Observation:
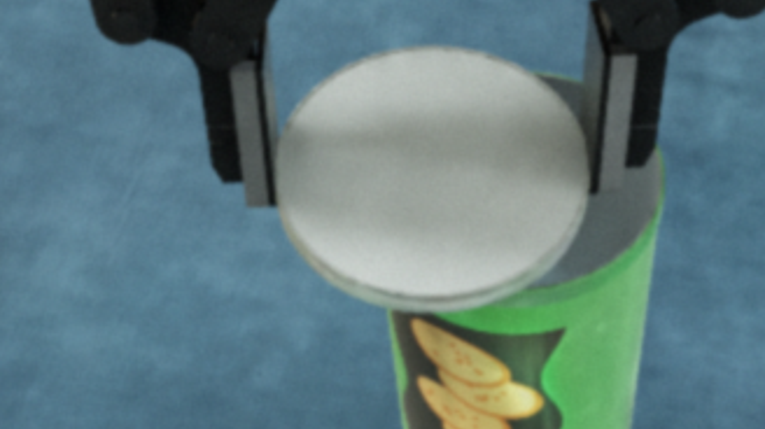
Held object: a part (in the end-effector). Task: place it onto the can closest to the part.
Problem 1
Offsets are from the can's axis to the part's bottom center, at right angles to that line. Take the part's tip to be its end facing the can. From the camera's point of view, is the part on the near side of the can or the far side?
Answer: The near side.

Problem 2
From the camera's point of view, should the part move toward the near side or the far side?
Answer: Toward the far side.
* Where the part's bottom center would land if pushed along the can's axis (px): x=431, y=198
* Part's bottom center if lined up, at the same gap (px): x=514, y=156
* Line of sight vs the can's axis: 42 degrees
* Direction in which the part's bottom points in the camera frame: [0.06, 0.52, 0.85]
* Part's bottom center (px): x=430, y=181
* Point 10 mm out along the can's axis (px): x=514, y=144
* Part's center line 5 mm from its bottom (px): x=430, y=168

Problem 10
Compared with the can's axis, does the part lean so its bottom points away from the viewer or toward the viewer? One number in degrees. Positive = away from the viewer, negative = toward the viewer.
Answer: 5

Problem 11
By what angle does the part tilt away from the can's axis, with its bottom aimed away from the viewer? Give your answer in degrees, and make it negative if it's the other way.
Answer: 5
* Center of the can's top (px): x=514, y=173

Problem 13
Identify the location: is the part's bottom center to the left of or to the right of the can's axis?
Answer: Left

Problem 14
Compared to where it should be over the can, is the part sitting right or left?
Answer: left
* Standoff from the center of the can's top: 5.9 mm
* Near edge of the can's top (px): x=522, y=292

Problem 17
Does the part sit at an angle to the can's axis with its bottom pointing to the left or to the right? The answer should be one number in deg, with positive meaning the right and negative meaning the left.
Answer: -3

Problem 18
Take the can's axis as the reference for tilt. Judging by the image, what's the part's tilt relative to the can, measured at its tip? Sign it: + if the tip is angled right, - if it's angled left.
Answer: -3°
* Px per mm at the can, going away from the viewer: 3.3
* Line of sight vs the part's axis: 37 degrees
